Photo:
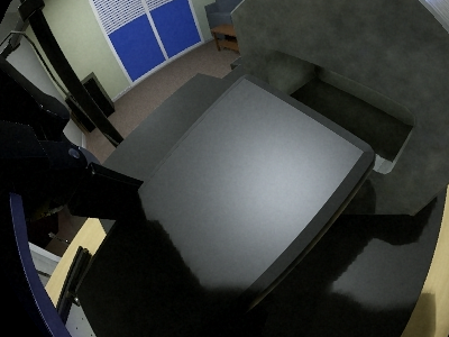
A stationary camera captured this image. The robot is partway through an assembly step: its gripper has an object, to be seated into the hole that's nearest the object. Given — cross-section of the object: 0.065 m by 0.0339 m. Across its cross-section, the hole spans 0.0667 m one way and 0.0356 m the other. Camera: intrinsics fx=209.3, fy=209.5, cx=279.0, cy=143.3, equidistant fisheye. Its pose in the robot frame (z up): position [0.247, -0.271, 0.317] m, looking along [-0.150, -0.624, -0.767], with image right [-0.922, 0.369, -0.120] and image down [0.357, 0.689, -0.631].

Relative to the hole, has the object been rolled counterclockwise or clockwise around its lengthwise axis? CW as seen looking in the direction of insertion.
Clockwise
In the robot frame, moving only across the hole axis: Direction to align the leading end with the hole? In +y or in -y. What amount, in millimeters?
+y, 5.1 mm
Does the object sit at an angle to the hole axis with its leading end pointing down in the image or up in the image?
Up
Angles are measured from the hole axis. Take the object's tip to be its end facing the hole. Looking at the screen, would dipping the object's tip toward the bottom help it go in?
Yes
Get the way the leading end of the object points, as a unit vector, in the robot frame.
[-0.89, -0.39, 0.23]
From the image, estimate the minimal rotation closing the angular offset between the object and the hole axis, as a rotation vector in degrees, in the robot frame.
[5, -12, 0]
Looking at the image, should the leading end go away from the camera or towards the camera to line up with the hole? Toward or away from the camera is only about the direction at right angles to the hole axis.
Towards
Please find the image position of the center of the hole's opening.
[326, 108]
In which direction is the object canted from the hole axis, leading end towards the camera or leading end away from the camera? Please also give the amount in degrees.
Towards, 11 degrees
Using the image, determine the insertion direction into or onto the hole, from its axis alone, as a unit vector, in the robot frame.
[-0.92, -0.39, 0.00]
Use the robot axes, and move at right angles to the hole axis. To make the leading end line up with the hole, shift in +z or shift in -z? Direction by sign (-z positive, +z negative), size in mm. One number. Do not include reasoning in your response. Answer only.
-7.9
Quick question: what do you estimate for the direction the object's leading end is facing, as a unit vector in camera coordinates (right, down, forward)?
[0.65, -0.73, 0.20]
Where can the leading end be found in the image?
[308, 122]
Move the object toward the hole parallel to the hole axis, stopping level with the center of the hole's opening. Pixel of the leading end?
[315, 116]
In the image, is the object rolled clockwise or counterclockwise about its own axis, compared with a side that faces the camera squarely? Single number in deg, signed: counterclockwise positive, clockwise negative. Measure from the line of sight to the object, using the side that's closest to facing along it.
23
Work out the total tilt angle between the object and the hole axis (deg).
13 degrees
